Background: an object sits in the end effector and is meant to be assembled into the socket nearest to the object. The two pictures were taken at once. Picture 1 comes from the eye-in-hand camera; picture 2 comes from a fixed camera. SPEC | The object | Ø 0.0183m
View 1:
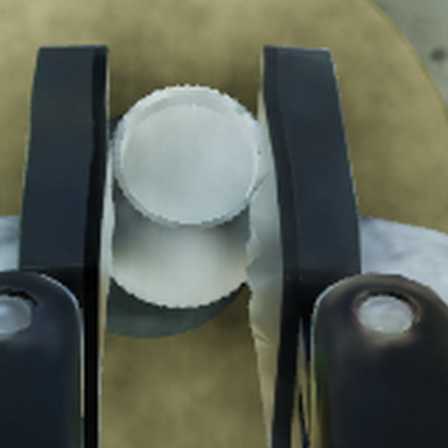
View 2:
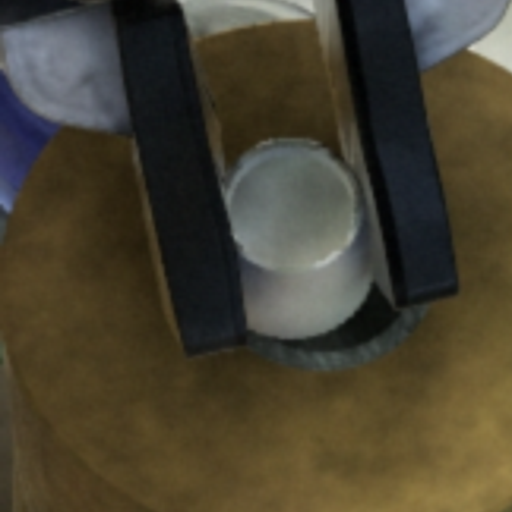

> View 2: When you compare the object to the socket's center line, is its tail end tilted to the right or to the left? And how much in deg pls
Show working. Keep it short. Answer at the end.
Leading end at (290, 260)
10 mm back along its center line: (291, 229)
If it were straight, that would be at (290, 210)
The difference has a component of 0.8 px to the right
At about 9.56 px/mm, that's 0.8 / 9.56 = 0.1 mm
Its tail end leans asin(0.1 / 10) = 1° that way, so its leading end points to the left
Final answer: 1 degree right
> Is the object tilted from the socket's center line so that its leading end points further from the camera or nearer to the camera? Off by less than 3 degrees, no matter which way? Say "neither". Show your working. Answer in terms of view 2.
If it were straight, the object would be seen about 32° from end-on
It's seen about 19° from end-on
Its tail end leans 32 - 19 = 13° nearer to the camera, so its leading end points further from the camera
Final answer: further
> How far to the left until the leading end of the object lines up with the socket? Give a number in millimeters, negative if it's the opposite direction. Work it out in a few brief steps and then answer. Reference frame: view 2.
Leading end at (290, 260), socket at (321, 274)
Gap along the axis ≈ 3.2 mm
Pushed straight in, it lands at (290, 276)
Its miss has a component of 31.1 px to the left
Scale that way ≈ 9.31 px/mm
Offset = 31.1 / 9.31 = 3.3 mm
Final answer: -3.3
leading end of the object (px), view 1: (180, 226)
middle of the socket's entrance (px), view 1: (149, 224)
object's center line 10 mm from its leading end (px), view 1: (184, 192)
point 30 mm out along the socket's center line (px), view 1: (141, 182)
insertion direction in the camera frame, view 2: [-0.10, 0.53, 0.84]
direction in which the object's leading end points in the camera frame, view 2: [-0.12, 0.33, 0.94]
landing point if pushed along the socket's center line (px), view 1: (180, 229)
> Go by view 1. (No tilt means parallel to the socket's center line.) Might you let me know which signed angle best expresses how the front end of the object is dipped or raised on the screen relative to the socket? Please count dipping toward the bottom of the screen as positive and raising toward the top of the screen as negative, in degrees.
+12°
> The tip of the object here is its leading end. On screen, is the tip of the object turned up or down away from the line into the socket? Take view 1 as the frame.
down
